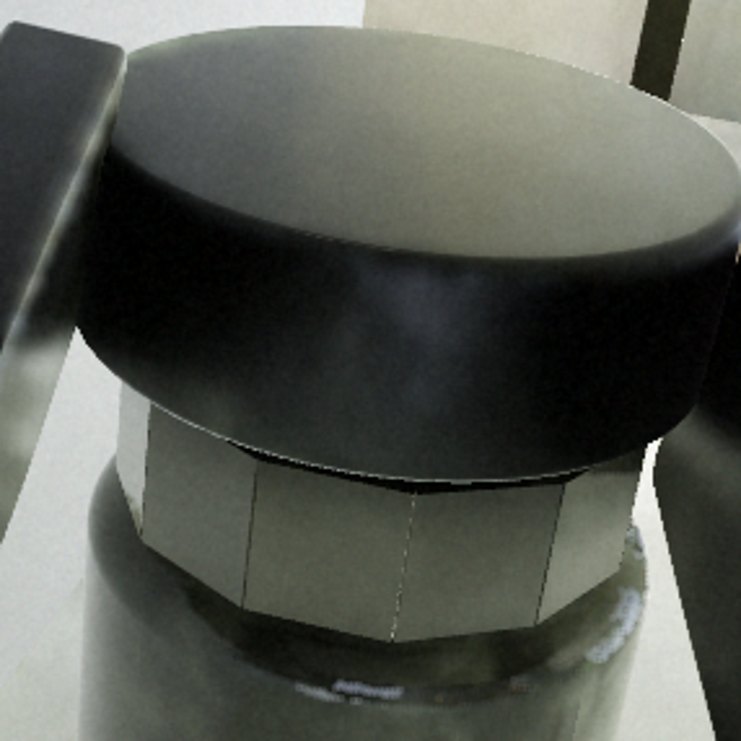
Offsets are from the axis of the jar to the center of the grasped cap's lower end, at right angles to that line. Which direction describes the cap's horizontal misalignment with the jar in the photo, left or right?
Left

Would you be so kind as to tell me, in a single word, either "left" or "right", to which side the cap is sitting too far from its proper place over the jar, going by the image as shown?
left

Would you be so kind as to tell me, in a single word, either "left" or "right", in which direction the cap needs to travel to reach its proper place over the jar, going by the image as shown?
right

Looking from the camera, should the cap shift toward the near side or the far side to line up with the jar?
Far side
